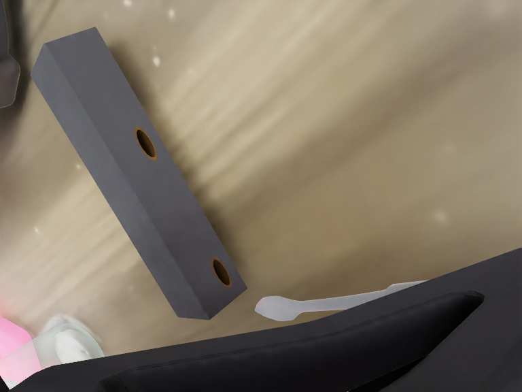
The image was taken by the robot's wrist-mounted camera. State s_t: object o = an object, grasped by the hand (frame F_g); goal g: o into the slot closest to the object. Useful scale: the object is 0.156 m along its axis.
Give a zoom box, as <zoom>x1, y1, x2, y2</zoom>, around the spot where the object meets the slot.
<zoom>190, 240, 340, 390</zoom>
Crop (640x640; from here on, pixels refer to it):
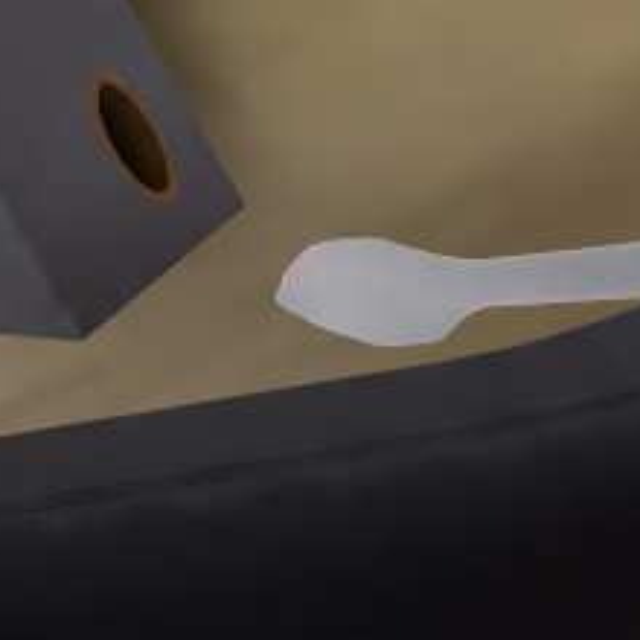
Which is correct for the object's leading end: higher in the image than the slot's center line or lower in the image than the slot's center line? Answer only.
lower
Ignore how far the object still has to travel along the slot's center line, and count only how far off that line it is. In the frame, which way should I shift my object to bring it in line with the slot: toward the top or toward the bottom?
top
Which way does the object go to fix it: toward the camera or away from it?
Away from the camera, 2 mm.
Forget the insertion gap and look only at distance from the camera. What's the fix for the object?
Move it away from the camera.
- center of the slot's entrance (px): (133, 138)
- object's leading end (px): (277, 300)
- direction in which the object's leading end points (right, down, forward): [-0.53, 0.24, 0.81]
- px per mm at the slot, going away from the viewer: 12.0
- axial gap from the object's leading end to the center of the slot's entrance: 23 mm
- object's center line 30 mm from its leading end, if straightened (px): (591, 314)
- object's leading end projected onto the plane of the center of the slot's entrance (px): (107, 292)
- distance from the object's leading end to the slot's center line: 11 mm
